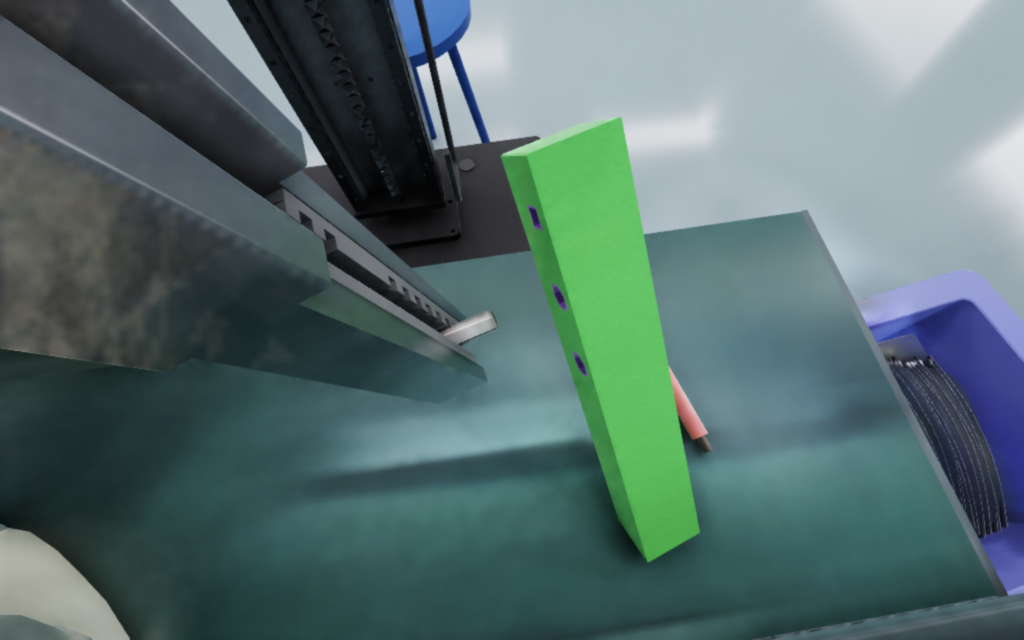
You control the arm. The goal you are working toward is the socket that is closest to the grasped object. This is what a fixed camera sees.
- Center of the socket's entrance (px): [559, 297]
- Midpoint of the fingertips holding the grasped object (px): [450, 358]
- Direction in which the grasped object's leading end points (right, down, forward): [0.92, -0.39, -0.06]
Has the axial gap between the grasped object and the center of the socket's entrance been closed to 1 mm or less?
No
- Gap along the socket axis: 13.2 mm
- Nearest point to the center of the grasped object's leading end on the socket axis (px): [499, 325]
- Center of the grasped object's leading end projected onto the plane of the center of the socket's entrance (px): [552, 292]
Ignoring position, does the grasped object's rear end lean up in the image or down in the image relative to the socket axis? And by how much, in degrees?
Up, 1.3 degrees
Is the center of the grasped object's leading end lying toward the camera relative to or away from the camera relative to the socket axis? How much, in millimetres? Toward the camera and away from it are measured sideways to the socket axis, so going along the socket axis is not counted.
Away, 3.1 mm
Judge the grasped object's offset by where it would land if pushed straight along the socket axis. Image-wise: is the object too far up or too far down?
Too far up
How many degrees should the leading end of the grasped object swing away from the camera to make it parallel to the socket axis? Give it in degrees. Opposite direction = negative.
11.1
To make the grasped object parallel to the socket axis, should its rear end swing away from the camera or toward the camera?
Toward
